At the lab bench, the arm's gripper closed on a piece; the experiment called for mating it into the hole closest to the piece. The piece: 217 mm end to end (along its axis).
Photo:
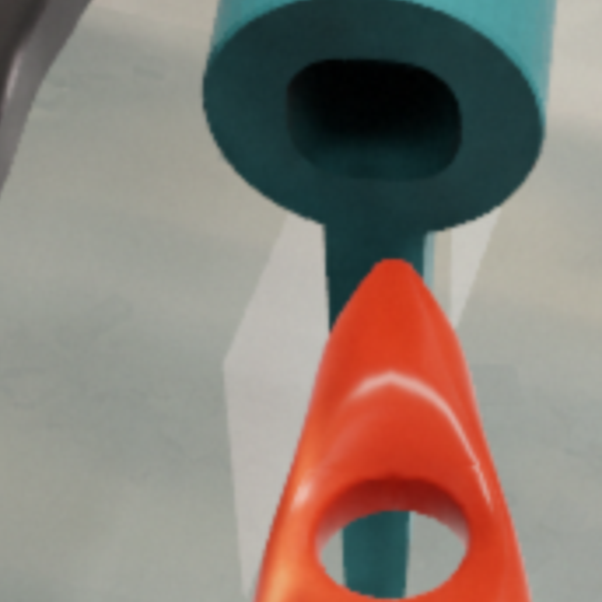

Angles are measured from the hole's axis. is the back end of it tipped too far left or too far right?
right

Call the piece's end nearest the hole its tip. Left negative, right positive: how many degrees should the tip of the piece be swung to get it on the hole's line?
5.3°

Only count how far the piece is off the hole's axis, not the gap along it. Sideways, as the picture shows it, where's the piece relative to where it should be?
Too far right

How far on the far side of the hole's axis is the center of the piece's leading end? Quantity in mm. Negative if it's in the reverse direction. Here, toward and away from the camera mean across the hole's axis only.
+11.4

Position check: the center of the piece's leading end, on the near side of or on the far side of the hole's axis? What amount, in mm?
11.4 mm to the far side

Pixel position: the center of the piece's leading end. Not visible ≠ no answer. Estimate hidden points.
(394,273)

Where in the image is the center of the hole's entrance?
(373,121)

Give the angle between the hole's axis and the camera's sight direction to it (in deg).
45.6

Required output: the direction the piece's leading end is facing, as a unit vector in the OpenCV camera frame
[-0.06, -0.81, 0.58]

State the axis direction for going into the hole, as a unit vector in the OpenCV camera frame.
[0.03, -0.81, 0.58]

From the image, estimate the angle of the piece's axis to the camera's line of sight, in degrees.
48.0

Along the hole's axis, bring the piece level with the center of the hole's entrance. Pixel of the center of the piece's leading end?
(400,229)

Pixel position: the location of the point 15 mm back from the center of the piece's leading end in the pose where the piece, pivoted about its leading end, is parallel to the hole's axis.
(374,426)
